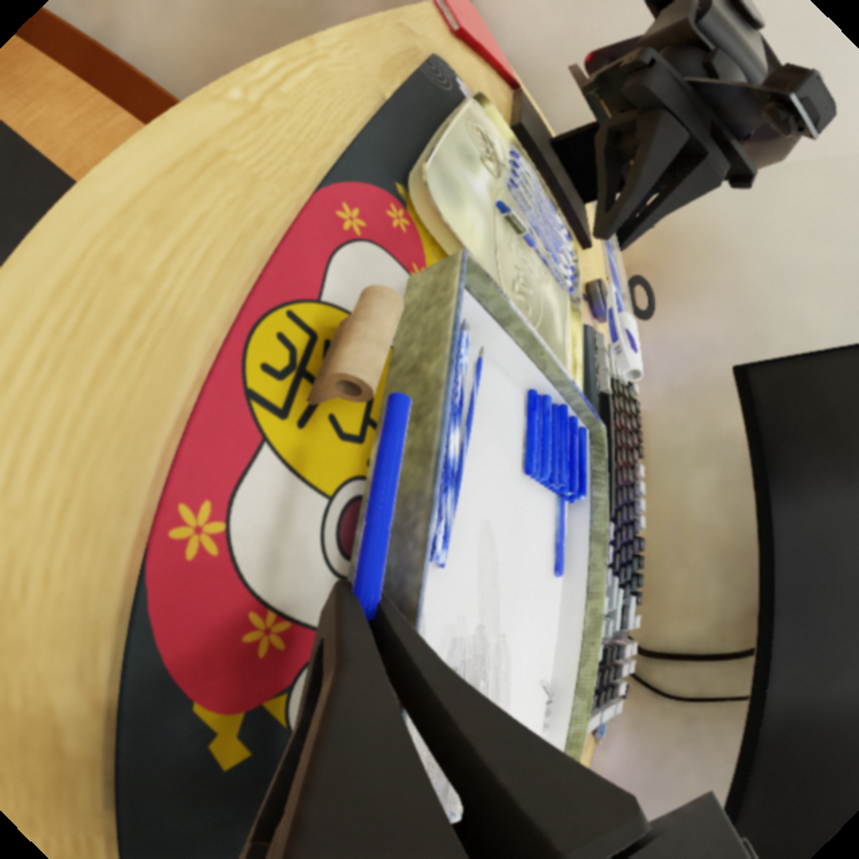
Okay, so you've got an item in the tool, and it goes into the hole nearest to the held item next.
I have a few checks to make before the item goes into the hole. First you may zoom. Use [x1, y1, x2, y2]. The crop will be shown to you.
[300, 320, 530, 550]
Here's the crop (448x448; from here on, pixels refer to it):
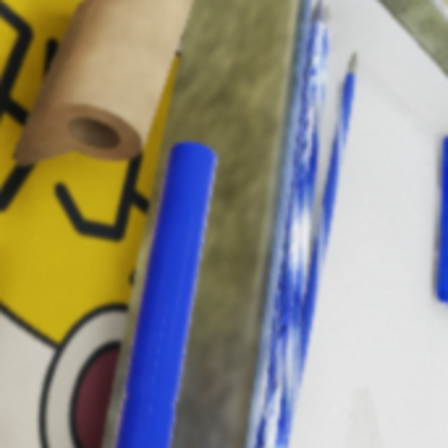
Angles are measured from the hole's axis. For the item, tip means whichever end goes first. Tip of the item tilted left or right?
Left
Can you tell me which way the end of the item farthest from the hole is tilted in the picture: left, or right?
Right
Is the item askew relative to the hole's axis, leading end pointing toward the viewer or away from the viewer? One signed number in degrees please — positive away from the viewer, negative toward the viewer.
-3
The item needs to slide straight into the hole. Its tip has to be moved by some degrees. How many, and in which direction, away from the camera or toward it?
3 degrees, away from the camera.
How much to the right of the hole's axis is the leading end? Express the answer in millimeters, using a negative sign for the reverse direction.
14.0
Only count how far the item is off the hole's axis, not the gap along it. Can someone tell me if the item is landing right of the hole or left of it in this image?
It's landing right of it.
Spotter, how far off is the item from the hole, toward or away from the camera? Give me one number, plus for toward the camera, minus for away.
+7.6 mm
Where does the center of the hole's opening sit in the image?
(93, 133)
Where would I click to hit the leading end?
(193, 152)
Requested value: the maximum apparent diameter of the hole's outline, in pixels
55 px
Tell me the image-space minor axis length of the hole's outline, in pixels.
27 px
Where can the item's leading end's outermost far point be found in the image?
(188, 162)
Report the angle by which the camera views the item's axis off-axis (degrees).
63 deg
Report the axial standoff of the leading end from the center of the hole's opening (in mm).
2.3 mm
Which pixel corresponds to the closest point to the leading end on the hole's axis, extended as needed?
(88, 146)
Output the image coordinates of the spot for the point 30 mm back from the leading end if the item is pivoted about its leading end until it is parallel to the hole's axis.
(134, 362)
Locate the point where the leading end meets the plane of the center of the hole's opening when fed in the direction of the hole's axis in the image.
(197, 138)
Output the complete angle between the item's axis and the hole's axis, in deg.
6 deg
